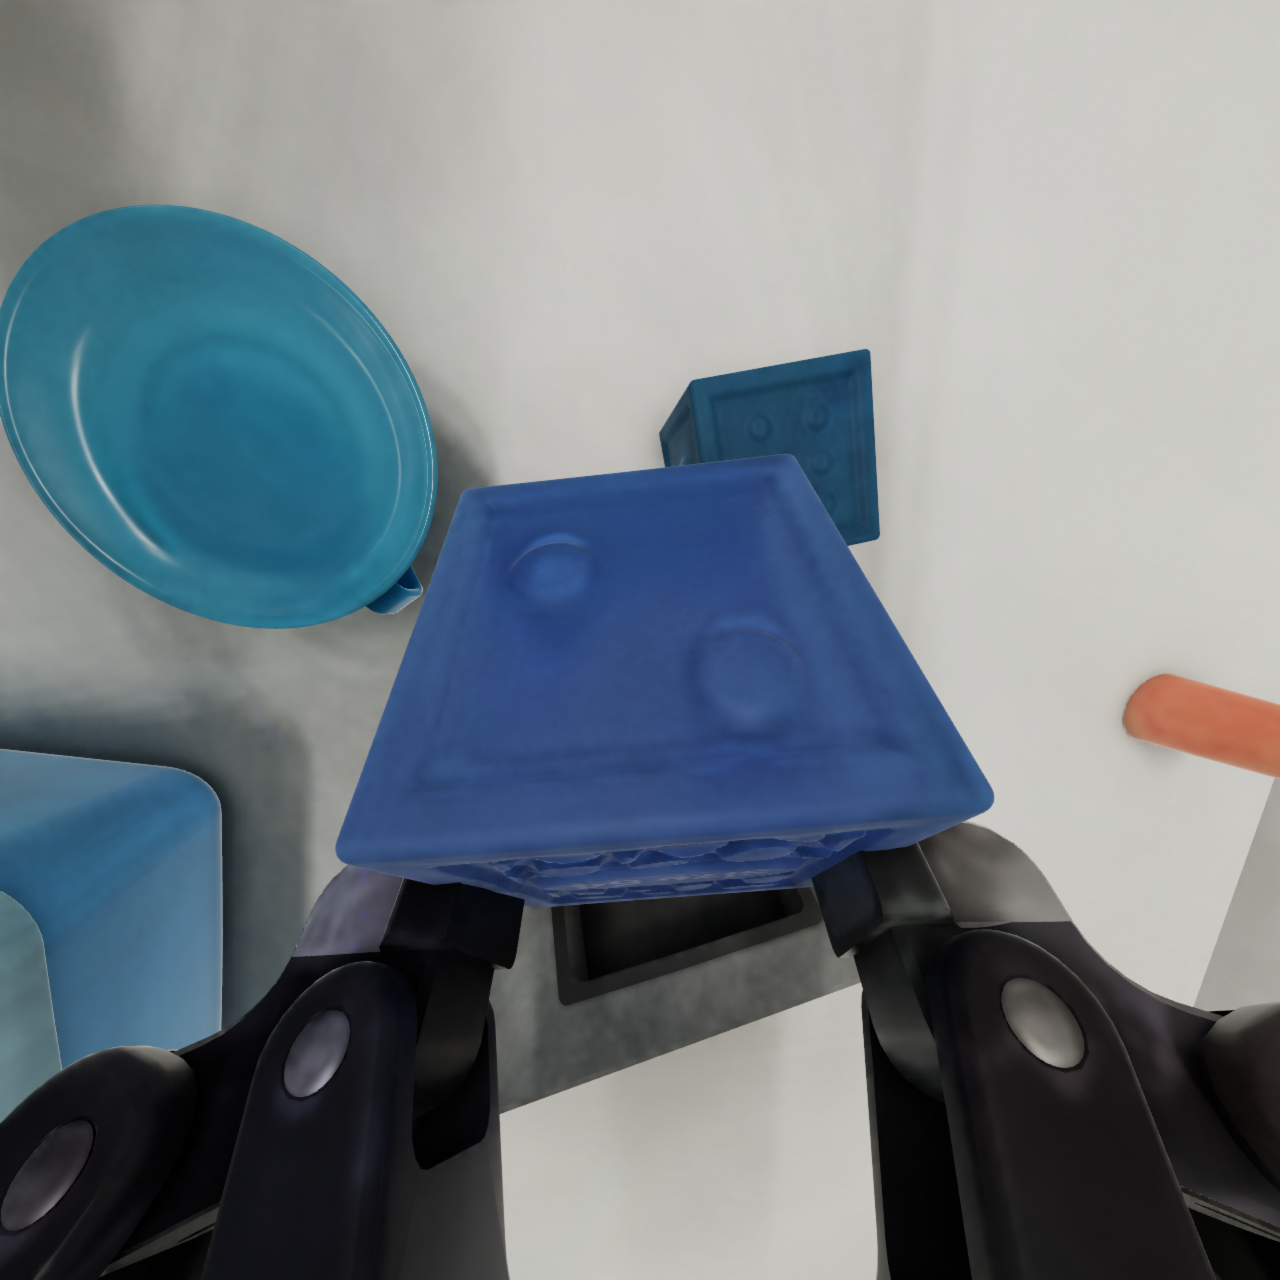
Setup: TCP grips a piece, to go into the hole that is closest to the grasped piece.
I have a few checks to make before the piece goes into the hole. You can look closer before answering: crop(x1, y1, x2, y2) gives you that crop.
crop(360, 400, 1010, 1050)
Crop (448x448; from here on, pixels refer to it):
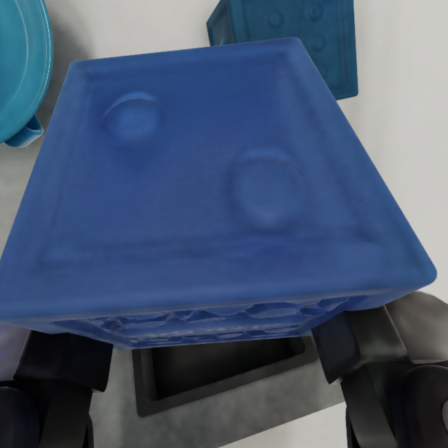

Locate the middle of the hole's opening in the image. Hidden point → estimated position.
x=205, y=292

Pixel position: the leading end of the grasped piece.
x=205, y=245

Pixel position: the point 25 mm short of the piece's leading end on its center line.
x=201, y=208

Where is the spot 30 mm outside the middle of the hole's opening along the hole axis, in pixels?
x=198, y=257

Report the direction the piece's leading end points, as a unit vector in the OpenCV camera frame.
[0.08, 0.61, 0.79]

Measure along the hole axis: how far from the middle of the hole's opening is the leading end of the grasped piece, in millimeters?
28.9 mm

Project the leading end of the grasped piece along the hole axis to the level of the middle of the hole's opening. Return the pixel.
x=211, y=280

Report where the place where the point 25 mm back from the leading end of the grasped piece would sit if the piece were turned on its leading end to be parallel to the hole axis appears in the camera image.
x=198, y=199

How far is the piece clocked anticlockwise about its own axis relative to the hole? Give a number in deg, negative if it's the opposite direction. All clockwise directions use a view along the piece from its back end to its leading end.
-11

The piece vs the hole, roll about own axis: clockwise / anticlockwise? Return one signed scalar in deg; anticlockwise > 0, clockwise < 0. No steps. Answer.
-11

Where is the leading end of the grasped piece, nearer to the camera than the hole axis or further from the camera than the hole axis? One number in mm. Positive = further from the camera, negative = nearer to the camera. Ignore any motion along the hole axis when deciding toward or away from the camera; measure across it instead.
4.1

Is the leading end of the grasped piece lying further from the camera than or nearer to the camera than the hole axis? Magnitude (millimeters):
4.1 mm further

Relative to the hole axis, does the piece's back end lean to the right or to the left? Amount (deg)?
0 deg

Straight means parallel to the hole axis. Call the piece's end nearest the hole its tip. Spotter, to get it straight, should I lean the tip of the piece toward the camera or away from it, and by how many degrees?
Toward the camera, 6°

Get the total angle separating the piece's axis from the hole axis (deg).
6
